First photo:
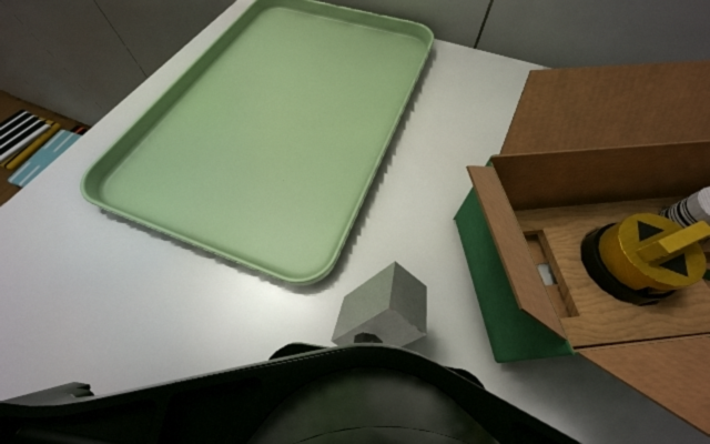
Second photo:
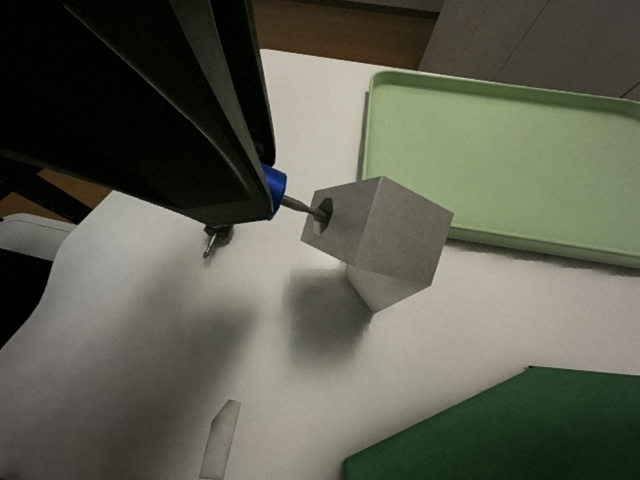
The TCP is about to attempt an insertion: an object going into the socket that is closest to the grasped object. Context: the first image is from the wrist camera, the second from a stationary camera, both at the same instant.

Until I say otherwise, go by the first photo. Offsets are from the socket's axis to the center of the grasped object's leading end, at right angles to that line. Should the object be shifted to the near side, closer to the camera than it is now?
No
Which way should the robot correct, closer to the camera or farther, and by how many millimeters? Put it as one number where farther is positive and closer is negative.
+3 mm
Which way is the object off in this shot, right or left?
It's off to the right.
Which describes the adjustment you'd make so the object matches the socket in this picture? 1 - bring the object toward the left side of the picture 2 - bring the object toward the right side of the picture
1
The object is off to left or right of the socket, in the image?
Right
